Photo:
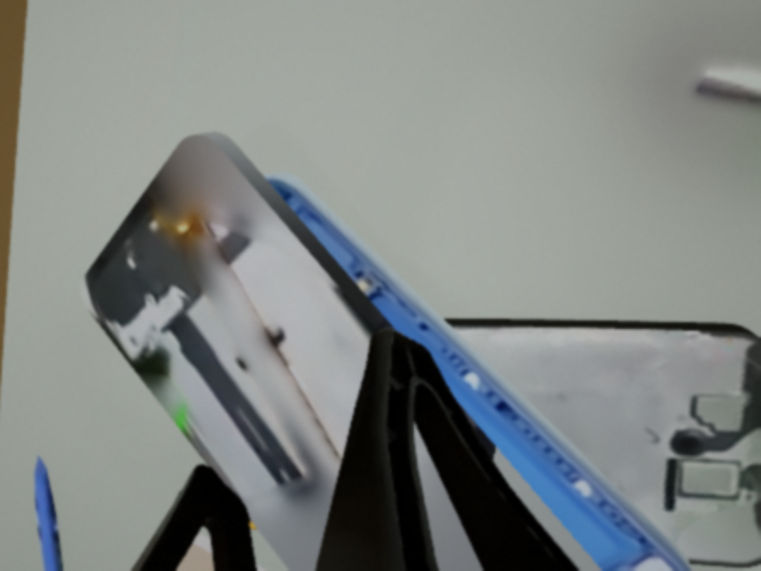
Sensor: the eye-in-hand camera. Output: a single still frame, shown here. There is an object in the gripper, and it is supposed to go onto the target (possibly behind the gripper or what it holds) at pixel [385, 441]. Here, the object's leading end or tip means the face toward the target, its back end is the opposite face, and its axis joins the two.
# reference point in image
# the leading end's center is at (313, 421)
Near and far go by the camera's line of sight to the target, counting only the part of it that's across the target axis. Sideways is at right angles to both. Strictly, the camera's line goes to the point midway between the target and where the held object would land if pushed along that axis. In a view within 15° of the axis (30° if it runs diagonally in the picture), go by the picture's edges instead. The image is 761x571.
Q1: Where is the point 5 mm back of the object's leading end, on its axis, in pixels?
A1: (305, 432)
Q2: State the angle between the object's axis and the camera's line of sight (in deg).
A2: 43°
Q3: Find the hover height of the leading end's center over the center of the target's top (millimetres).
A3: 30 mm
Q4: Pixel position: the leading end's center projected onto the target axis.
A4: (360, 497)
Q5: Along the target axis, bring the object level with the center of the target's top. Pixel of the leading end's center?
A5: (346, 378)
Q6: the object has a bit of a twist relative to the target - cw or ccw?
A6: cw
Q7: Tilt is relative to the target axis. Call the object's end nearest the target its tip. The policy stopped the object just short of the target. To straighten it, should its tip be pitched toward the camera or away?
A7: Its tip should be pitched away from the camera.
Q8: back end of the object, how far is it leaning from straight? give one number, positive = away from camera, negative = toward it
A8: +9°
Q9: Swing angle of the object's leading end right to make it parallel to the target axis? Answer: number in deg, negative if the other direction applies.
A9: -2
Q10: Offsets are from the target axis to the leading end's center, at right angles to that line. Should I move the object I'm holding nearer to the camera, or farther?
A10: I should move it farther.
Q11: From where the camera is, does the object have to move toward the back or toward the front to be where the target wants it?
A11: back
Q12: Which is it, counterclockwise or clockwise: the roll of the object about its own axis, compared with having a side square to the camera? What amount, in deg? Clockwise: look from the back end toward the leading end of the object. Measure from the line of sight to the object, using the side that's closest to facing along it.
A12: clockwise, 13°
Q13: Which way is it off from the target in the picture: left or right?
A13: Left
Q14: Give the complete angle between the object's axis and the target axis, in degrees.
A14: 9°
